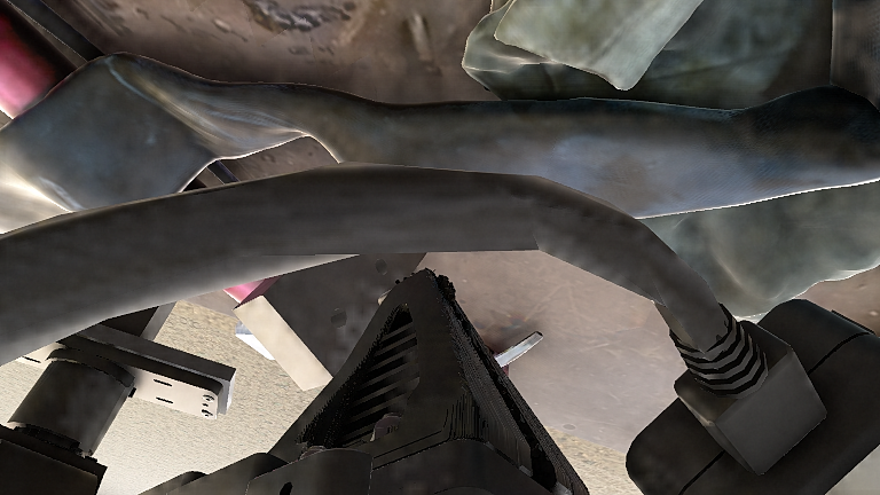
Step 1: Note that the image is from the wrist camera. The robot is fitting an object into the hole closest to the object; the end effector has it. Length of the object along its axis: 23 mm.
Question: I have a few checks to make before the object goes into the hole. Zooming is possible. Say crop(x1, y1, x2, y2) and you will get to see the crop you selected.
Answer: crop(290, 280, 410, 400)
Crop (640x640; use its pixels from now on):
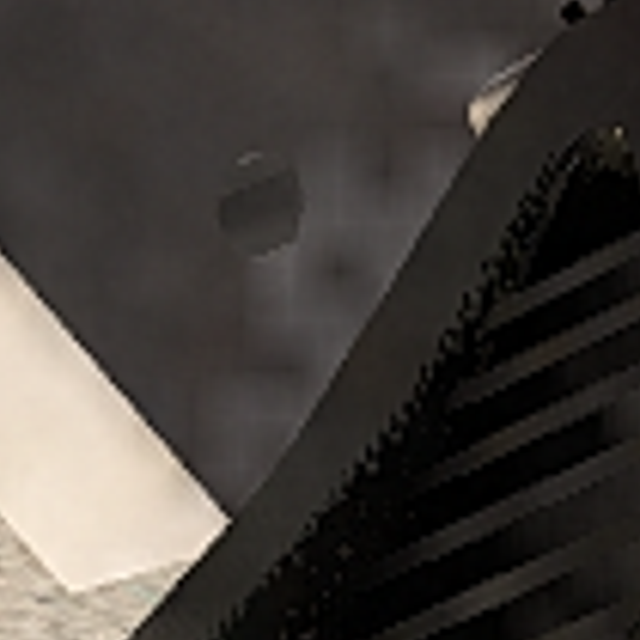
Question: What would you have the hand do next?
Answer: Move the object 2.1 mm towards the camera. Then guide it straight in.
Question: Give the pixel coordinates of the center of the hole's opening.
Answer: (263, 206)
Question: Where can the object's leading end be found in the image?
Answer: (489, 115)
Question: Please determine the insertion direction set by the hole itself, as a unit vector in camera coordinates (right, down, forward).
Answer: [-0.74, 0.33, 0.58]
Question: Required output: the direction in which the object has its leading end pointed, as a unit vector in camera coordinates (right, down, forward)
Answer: [-0.73, 0.32, 0.60]
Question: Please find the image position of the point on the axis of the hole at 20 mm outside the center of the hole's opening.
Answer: (463, 125)
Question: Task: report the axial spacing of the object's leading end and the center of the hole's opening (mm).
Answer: 20.4 mm
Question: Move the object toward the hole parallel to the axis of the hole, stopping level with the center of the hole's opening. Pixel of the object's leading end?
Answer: (284, 197)
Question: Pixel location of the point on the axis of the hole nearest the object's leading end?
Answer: (468, 123)
